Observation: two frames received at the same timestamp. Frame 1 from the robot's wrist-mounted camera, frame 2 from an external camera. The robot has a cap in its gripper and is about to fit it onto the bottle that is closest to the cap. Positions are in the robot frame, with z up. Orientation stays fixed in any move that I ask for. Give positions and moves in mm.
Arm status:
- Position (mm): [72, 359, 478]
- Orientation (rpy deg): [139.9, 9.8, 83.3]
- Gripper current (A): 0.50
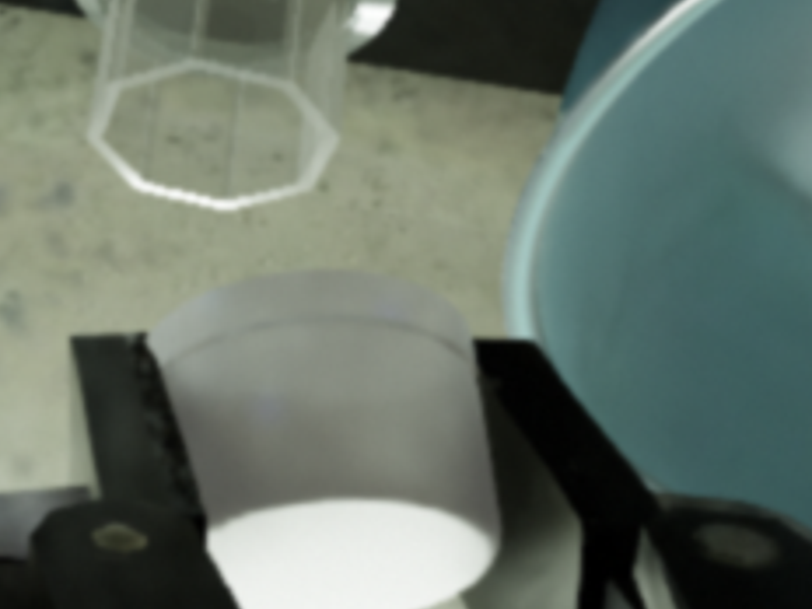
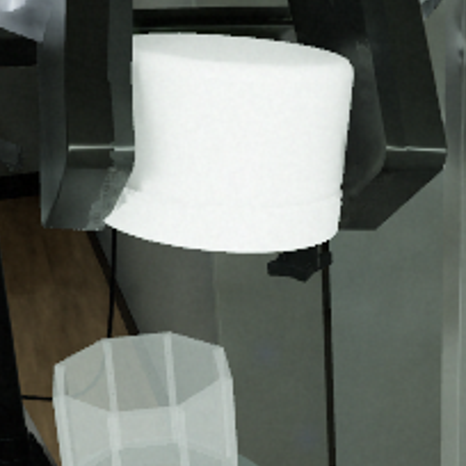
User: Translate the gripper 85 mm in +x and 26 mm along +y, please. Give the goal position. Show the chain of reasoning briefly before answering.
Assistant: Now at [72, 359, 478]
Move by [85, 26, 0]
x: 72 + 85 = 157
y: 359 + 26 = 385
z: 478 + 0 = 478
=> [157, 385, 478]
